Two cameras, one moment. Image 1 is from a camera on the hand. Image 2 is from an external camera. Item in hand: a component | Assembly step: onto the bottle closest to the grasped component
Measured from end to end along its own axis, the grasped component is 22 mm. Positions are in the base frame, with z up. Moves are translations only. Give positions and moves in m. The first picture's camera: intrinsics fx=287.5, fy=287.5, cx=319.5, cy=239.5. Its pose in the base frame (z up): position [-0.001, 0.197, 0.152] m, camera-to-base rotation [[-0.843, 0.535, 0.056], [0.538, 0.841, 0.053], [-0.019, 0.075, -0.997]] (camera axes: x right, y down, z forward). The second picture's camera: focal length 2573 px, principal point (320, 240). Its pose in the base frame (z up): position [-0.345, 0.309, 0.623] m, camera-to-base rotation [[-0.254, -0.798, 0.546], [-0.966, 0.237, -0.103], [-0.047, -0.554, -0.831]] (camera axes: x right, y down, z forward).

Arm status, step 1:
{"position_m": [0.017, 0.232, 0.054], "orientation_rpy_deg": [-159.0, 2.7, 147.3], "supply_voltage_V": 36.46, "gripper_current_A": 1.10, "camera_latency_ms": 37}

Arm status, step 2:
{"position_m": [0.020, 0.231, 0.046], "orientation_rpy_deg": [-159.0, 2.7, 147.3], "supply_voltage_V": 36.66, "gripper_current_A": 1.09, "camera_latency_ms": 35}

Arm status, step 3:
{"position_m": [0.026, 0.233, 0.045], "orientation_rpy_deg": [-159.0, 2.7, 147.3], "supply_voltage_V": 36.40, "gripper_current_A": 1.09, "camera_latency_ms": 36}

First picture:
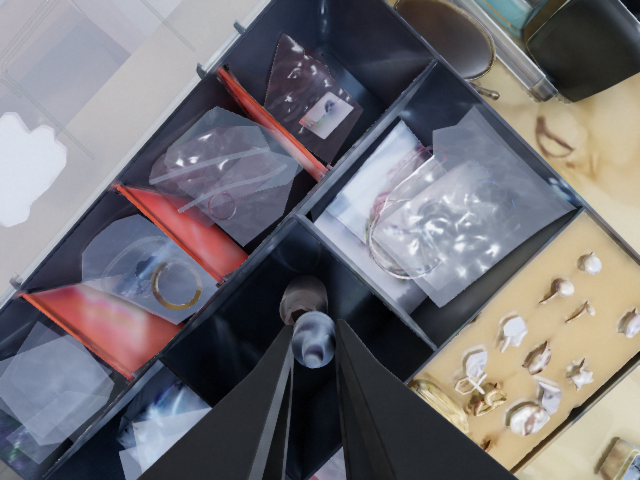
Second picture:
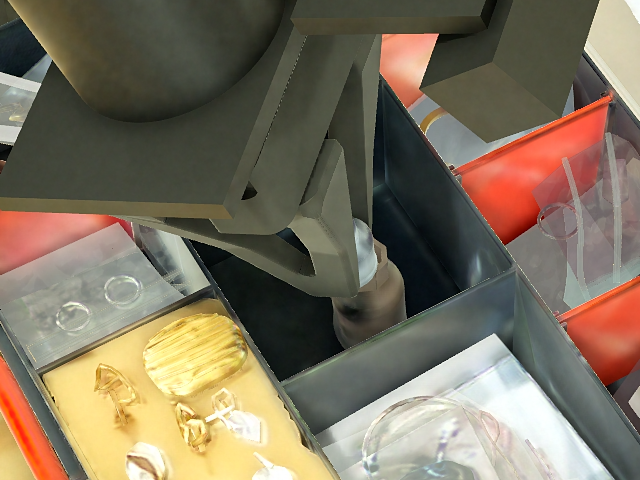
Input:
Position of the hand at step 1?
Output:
[0.017, 0.232, 0.054]
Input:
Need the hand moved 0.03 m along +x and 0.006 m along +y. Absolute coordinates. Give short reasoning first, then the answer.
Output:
Now at [0.026, 0.233, 0.045]
Move by [0.030, 0.006, 0.000]
x: 0.026 + 0.030 = 0.056
y: 0.233 + 0.006 = 0.239
z: 0.045 + 0.000 = 0.045
Answer: [0.056, 0.239, 0.045]
